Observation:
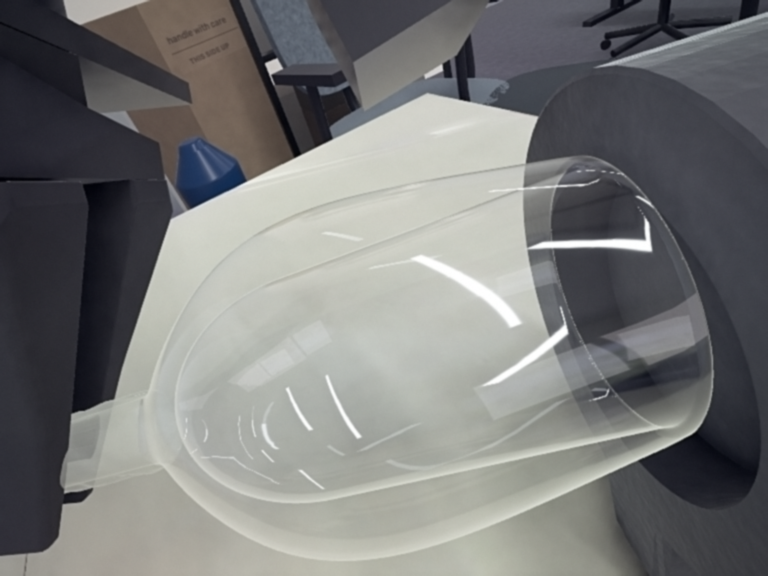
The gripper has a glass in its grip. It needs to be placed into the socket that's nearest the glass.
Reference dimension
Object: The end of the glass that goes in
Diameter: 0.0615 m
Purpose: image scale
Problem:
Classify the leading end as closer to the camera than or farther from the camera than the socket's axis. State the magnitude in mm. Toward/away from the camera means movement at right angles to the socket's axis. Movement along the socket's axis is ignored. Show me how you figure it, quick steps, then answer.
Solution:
Leading end at (610, 294), socket at (620, 334)
Gap along the axis ≈ 0.9 mm
Pushed straight in, it lands at (614, 293)
Its miss has a component of 9.9 px closer to the camera
Scale that way ≈ 2.15 px/mm
Offset = 9.9 / 2.15 = 4.6 mm
=> Closer, 4.6 mm
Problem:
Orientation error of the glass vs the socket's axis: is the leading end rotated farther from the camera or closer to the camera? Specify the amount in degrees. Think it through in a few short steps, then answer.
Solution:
If it were straight, the glass would be seen about 67° from end-on
It's seen about 67° from end-on
Its back end leans 67 - 67 = 0°
=> 0 deg
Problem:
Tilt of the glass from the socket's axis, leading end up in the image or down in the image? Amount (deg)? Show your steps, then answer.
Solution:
Leading end at (610, 294)
50 mm back along its center line: (374, 363)
If it were straight, that would be at (373, 363)
The difference has a component of 0.4 px up in the image
At about 4.86 px/mm, that's 0.4 / 4.86 = 0.1 mm
Its back end leans asin(0.1 / 50) = 0° that way
=> 0 deg
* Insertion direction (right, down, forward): [0.96, -0.29, -0.05]
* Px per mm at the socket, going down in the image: 5.0
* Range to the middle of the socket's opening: 10.3 cm
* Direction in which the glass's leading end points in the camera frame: [0.96, -0.29, -0.06]
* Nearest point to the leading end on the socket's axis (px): (616, 335)
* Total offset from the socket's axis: 9.5 mm
